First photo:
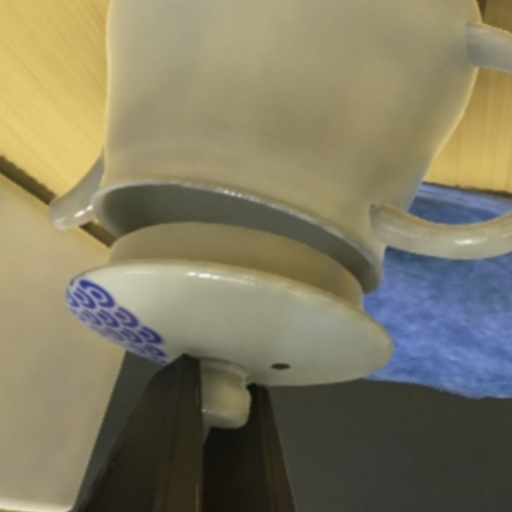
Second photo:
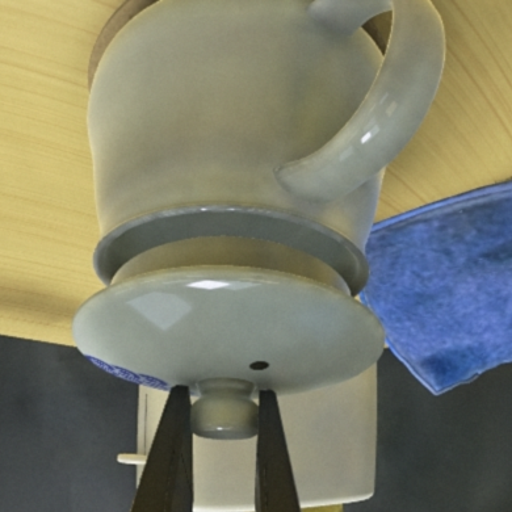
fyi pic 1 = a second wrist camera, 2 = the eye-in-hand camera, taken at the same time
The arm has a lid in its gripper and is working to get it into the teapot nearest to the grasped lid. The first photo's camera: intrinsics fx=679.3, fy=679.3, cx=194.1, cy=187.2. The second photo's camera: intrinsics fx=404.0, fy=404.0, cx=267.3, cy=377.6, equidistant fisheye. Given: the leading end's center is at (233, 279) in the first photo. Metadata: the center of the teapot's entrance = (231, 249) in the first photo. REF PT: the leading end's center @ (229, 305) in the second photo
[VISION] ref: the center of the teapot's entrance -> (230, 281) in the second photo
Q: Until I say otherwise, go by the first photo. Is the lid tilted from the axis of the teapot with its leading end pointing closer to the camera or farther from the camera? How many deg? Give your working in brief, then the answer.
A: If it were straight, the lid would be seen about 75° from end-on
It's seen about 69° from end-on
Its rear end leans 75 - 69 = 6° closer to the camera, so its leading end points farther from the camera
Answer: Farther, 6 deg
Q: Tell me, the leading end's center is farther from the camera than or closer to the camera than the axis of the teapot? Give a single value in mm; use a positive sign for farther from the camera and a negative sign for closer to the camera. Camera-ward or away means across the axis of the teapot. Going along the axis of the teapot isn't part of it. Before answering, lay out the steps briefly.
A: The first photo: leading end at (233, 279), teapot at (231, 249)
The second photo: leading end at (229, 305), teapot at (230, 281)
Let g be the gap along the axis, d the offset away from the first photo's camera, and s the offset to the right in the first photo
s ≈ 1.9 mm
In the first photo it looks 5.7 mm out along the axis: 0.96 g + 0.29 d = 5.7
In the second photo it looks 0.2 mm across the axis (right is positive): 0.59 d + 0.81 s = 0.2
Solving: g = 6.6 mm, d = -2.3 mm
Answer: -2.3
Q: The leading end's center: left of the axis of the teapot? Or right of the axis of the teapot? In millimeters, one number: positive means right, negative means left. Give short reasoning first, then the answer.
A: Leading end at (233, 279), teapot at (231, 249)
Gap along the axis ≈ 6.6 mm
Pushed straight in, it lands at (241, 248)
Its miss has a component of 8.9 px right
Scale that way ≈ 4.82 px/mm
Offset = 8.9 / 4.82 = 1.8 mm
Answer: +1.8
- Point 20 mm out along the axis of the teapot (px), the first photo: (206, 342)
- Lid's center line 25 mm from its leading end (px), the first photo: (212, 403)
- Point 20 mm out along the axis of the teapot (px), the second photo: (225, 368)
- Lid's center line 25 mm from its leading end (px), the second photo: (225, 420)
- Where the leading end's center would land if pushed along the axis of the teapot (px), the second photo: (231, 277)
